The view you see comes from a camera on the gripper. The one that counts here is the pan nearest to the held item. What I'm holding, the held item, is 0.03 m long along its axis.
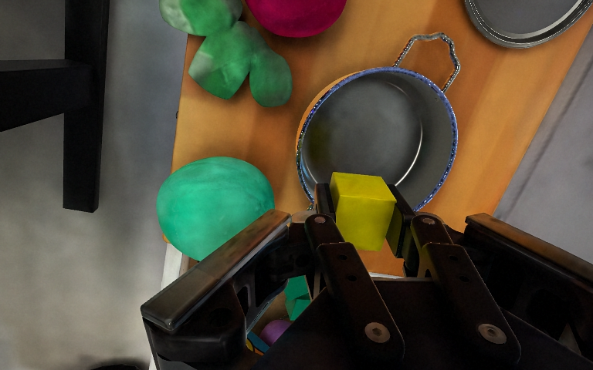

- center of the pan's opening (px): (379, 155)
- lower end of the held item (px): (351, 197)
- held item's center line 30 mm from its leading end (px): (365, 225)
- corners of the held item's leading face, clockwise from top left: (332, 170), (381, 176), (368, 222), (322, 217)
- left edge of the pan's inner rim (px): (300, 158)
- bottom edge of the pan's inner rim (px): (371, 224)
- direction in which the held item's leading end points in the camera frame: [-0.06, -0.41, 0.91]
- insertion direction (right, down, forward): [-0.13, -0.38, 0.92]
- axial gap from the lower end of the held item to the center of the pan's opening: 18.0 mm
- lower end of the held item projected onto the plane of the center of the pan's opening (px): (342, 185)

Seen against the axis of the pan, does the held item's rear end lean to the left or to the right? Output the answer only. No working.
left

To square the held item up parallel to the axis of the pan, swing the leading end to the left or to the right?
left

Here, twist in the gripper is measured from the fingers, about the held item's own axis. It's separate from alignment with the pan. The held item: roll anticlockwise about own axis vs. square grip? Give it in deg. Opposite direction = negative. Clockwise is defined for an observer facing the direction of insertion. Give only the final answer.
-8

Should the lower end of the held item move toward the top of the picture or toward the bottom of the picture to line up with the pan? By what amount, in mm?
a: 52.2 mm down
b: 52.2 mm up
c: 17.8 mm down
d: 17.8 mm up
d
